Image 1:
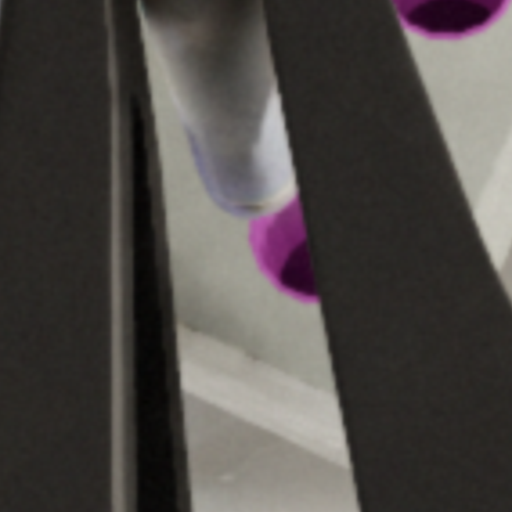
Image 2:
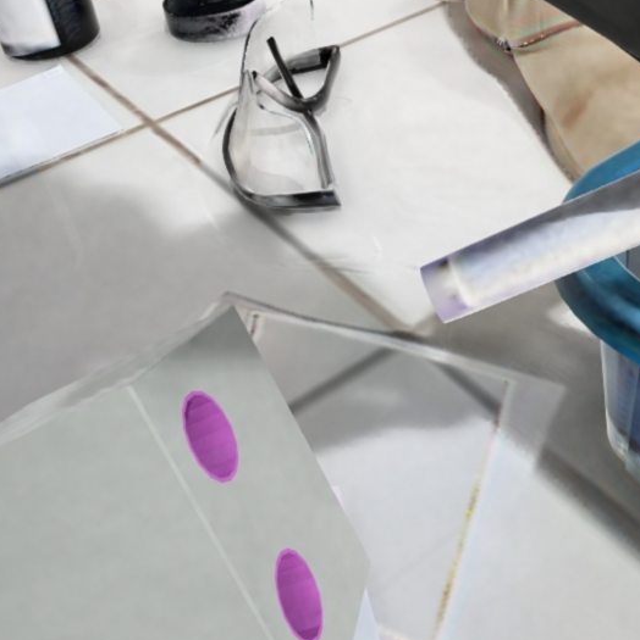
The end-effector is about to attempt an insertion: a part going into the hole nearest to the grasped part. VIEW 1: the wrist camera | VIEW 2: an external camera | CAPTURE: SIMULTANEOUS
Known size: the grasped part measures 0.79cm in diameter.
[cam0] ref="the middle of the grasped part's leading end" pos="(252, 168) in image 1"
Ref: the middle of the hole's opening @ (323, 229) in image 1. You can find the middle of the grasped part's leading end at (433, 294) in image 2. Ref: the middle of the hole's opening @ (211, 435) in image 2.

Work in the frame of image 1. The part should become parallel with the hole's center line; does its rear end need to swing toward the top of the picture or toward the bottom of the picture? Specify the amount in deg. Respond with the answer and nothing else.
1° down
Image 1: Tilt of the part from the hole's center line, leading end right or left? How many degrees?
1° left
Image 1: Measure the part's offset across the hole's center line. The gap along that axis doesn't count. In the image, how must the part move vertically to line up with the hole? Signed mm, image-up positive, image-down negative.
+4.3 mm
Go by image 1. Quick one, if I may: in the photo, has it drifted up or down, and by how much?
Down, 4.3 mm
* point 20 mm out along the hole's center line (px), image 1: (308, 171)
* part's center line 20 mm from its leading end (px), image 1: (229, 85)
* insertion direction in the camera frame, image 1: [0.07, 0.39, 0.92]
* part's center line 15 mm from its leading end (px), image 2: (547, 246)
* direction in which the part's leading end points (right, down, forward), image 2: [-0.87, 0.39, 0.31]
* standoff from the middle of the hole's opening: 36.8 mm
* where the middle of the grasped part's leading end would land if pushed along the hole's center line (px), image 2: (196, 401)
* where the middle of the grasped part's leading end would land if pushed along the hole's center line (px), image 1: (289, 277)
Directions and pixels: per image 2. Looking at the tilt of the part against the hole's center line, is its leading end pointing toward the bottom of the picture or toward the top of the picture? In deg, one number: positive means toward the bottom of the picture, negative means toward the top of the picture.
-1
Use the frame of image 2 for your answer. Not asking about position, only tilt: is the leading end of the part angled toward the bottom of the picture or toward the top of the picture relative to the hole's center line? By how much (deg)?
1° up
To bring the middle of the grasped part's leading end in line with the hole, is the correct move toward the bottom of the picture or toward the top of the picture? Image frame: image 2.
down
